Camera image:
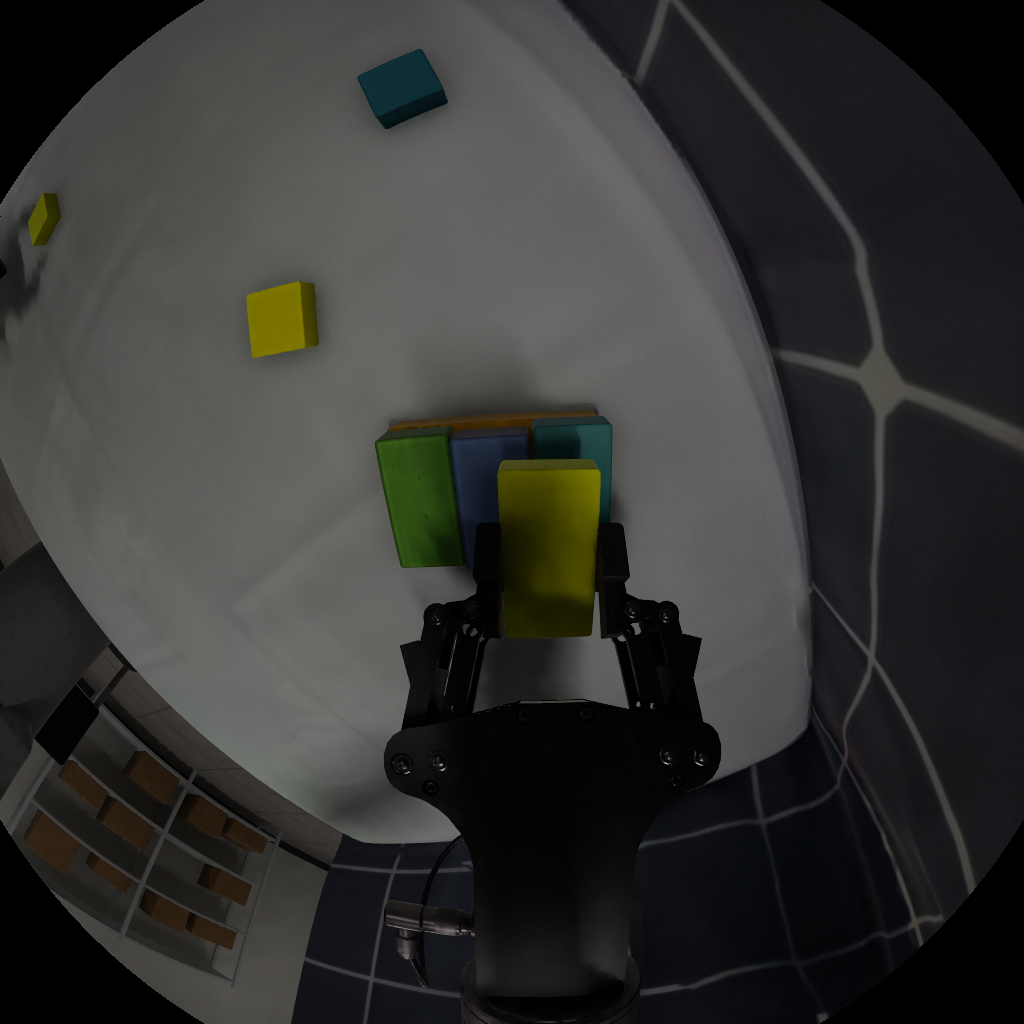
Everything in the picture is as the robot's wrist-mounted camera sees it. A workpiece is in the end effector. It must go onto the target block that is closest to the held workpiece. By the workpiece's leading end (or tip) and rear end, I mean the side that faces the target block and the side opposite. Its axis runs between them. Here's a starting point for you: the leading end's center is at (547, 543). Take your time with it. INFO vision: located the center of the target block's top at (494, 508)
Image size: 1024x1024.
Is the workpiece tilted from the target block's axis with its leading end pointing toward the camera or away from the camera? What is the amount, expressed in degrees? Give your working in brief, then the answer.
If it were straight, the workpiece would be seen about 30° from end-on
It's seen about 24° from end-on
Its rear end leans 30 - 24 = 6° toward the camera, so its leading end points away from the camera
Answer: Away, 6°

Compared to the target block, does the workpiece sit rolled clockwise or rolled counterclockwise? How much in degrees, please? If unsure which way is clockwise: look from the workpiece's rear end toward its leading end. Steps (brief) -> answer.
Across its leading end, its midline runs from (503, 544) to (591, 543)
Matched to the target block, that would run from (503, 545) to (591, 541)
So it's rolled about 2° clockwise
Answer: Clockwise, 2°

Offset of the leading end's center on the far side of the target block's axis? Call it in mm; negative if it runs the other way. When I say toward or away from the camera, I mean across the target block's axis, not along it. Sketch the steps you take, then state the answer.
Leading end at (547, 543), target block at (494, 508)
Gap along the axis ≈ 28.0 mm
Pushed straight on, it lands at (543, 509)
Its miss has a component of 1.1 px away from the camera
Scale that way ≈ 2.22 px/mm
Offset = 1.1 / 2.22 = 0.5 mm
Answer: 0.5

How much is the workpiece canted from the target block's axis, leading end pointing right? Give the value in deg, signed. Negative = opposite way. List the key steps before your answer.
Leading end at (547, 543)
10 mm back along its center line: (548, 556)
If it were straight, that would be at (549, 559)
The difference has a component of 0.7 px left
At about 3.06 px/mm, that's 0.7 / 3.06 = 0.2 mm
Its rear end leans asin(0.2 / 10) = 1° that way, so its leading end points right
Answer: 1

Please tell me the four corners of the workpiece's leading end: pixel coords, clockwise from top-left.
(500, 459), (594, 458), (587, 614), (506, 616)

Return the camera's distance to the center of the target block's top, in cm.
16.8 cm

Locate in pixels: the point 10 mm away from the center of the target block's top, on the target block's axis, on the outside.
(493, 519)

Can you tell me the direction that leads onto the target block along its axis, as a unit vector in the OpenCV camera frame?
[0.02, -0.43, 0.90]

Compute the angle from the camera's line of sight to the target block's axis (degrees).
25°

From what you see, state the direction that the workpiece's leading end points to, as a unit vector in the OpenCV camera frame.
[0.04, -0.34, 0.94]

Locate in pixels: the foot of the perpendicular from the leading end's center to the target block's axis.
(490, 542)
